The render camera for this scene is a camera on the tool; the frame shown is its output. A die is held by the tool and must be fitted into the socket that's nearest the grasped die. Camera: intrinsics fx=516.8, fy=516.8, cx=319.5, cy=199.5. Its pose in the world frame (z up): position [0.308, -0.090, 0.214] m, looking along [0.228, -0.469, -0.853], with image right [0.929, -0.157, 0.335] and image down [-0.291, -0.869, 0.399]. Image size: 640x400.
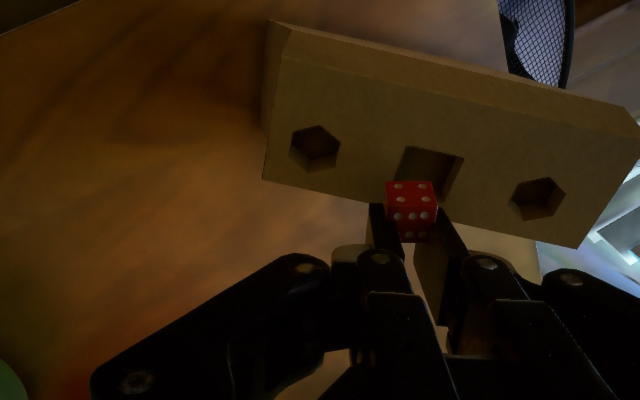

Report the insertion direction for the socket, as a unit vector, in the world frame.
[0.45, 0.12, -0.88]
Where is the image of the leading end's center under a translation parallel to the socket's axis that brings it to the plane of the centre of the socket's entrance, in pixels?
(404, 173)
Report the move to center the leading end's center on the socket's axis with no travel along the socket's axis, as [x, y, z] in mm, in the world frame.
[6.6, -1.4, 3.2]
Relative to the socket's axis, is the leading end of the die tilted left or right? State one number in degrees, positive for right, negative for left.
-6
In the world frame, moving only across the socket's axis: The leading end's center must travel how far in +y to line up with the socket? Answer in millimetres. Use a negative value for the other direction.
-1.4
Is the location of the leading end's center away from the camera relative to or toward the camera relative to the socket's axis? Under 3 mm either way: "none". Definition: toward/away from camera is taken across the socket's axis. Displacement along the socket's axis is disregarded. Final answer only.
none
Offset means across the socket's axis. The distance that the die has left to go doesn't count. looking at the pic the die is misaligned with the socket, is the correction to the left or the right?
to the right
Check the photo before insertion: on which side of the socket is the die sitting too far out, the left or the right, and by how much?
The left, 7.3 mm
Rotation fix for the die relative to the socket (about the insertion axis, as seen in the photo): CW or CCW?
CW
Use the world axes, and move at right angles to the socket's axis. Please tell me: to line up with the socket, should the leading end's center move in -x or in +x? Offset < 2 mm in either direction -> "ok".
+x
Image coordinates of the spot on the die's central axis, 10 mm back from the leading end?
(410, 216)
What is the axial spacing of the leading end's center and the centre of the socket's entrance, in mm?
14.9
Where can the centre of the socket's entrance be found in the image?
(425, 175)
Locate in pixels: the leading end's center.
(405, 199)
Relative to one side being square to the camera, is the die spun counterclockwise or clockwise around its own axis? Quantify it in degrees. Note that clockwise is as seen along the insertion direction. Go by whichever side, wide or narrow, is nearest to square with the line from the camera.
17° clockwise
